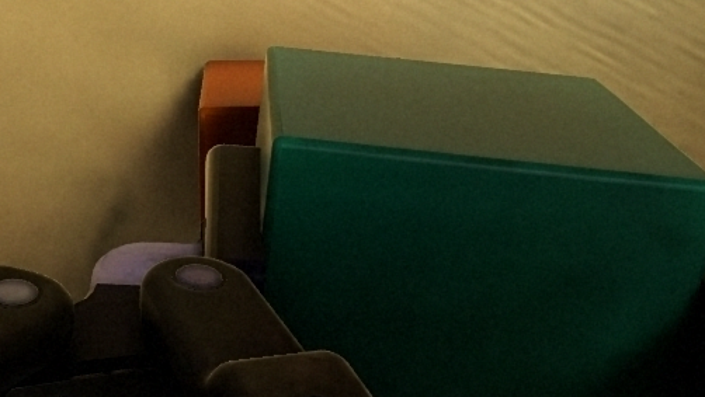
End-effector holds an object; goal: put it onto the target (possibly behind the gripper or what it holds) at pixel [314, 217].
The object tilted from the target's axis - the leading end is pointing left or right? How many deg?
0°
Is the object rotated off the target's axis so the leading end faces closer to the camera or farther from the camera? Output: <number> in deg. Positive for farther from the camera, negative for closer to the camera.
-1
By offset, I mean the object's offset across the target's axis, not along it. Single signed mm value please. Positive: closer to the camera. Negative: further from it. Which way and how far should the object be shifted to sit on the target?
-1.1
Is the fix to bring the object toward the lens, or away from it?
Away from the lens, 1.1 mm.
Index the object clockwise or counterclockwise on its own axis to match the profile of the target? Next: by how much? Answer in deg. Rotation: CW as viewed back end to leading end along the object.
Counterclockwise, 7°
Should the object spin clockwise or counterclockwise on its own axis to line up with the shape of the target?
Counterclockwise
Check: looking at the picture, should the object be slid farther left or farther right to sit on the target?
Farther left
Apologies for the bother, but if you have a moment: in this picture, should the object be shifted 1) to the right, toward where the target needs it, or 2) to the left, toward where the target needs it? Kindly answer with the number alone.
2
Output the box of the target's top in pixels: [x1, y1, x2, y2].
[196, 103, 434, 324]
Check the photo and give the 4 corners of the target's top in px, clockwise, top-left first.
[196, 106], [434, 103], [428, 324], [201, 323]
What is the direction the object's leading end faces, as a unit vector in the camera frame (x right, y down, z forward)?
[0.05, -0.26, 0.97]
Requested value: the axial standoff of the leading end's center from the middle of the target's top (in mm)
14.4 mm
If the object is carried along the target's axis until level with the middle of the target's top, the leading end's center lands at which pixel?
[397, 189]
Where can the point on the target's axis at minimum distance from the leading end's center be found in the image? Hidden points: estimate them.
[318, 246]
